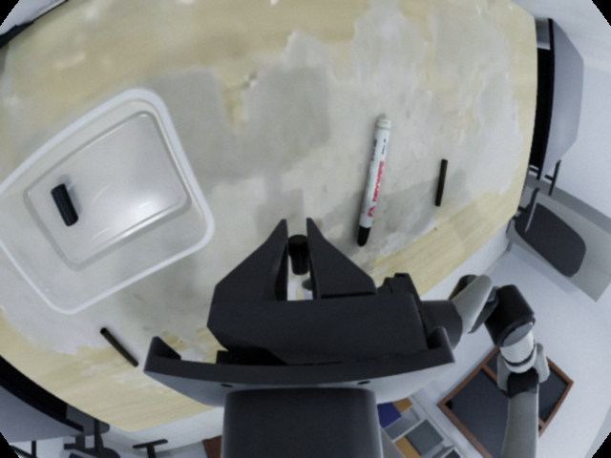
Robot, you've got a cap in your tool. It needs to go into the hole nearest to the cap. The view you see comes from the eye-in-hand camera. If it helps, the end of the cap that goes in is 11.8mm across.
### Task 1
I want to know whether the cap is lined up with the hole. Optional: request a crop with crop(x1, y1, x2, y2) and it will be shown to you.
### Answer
crop(250, 220, 370, 340)
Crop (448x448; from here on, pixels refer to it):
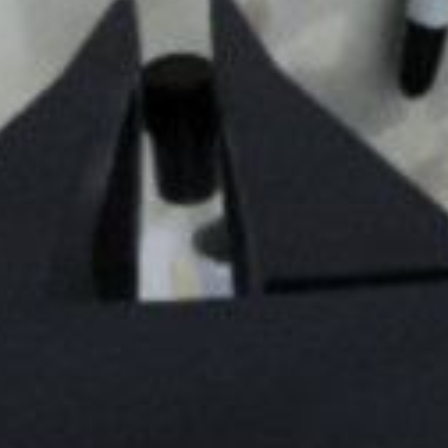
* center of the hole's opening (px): (227, 239)
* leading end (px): (188, 187)
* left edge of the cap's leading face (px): (155, 190)
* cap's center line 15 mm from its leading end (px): (181, 115)
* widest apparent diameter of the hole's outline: 62 px
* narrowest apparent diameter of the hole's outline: 44 px
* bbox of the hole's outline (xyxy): [196, 217, 258, 261]
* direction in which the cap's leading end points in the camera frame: [0.07, 0.88, 0.46]
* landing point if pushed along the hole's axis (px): (196, 262)
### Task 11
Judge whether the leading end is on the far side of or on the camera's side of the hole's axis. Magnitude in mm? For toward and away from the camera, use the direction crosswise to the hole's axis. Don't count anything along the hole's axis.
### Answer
6 mm to the camera's side
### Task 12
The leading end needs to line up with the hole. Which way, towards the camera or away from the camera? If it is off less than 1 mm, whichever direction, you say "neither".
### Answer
away
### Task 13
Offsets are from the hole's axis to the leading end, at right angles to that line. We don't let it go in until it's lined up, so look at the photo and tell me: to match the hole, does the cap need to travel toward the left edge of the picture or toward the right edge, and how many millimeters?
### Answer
Toward the right edge, 6 mm
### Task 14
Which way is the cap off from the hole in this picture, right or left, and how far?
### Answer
Left, 6 mm
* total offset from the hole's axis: 8 mm
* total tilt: 5.5°
